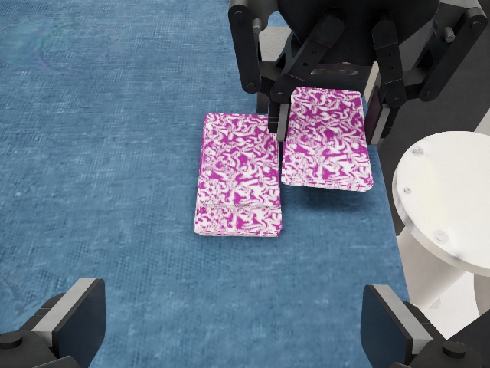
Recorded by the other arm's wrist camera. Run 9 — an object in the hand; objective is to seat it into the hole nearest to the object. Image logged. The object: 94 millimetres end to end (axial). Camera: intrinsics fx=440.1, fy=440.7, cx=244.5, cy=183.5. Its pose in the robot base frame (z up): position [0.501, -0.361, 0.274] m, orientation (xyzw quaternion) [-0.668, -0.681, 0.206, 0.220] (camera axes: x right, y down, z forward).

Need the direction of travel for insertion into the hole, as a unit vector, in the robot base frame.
[-1.00, 0.00, 0.00]
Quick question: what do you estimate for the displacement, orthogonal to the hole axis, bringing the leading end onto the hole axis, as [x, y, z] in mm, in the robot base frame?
[0.0, -6.1, 10.1]
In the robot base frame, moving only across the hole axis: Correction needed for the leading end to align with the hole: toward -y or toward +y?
-y
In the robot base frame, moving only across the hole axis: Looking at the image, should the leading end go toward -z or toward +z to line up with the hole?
+z
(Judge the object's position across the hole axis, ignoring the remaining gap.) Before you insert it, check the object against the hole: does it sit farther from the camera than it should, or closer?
Farther
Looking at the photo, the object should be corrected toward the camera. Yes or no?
Yes
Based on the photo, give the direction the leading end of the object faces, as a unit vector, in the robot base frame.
[-1.00, 0.04, 0.01]
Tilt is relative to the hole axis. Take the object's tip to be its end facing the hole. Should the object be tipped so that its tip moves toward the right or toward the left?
Its tip should move toward the left.
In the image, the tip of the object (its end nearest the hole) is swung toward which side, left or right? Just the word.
right
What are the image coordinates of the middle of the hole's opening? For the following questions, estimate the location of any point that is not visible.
(314, 71)
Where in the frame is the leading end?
(321, 89)
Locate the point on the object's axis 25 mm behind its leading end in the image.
(323, 112)
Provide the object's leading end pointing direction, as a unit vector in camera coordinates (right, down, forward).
[0.05, -0.82, 0.57]
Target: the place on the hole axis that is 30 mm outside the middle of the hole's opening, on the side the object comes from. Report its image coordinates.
(318, 98)
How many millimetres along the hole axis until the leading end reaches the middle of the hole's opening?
9.0 mm
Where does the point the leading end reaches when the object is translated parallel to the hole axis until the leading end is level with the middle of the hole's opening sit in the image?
(320, 81)
